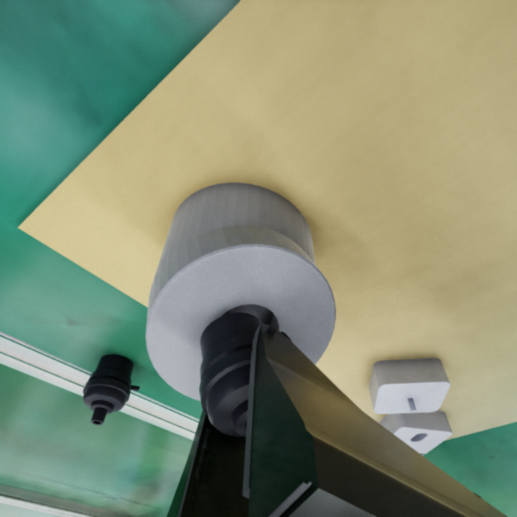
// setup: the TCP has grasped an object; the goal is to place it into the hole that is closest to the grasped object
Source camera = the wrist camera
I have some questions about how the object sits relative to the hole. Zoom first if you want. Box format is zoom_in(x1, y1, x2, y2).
zoom_in(130, 260, 300, 430)
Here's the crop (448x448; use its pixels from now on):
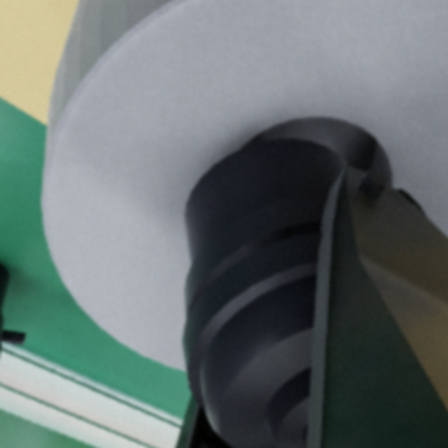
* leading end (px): [271, 206]
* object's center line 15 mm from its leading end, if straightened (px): [287, 268]
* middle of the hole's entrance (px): [305, 193]
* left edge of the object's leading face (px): [186, 234]

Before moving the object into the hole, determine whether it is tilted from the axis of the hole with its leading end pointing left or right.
left

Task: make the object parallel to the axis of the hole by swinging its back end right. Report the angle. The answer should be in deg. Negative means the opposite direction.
-1.5
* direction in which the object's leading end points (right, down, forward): [-0.27, -0.52, 0.81]

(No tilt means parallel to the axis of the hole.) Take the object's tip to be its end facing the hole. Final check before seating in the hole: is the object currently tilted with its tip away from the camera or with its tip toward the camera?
It is tilted with its tip 7.5° toward the camera.

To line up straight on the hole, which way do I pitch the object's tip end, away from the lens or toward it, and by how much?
Away from the lens, 7.5°
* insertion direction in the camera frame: [-0.22, -0.42, 0.88]
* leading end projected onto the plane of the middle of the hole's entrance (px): [268, 193]

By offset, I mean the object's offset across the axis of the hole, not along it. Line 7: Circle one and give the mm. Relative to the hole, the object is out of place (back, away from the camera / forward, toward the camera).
Forward, toward the camera, 2 mm

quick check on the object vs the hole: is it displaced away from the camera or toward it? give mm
toward the camera, 2 mm
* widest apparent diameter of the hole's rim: 180 px
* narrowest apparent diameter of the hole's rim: 143 px
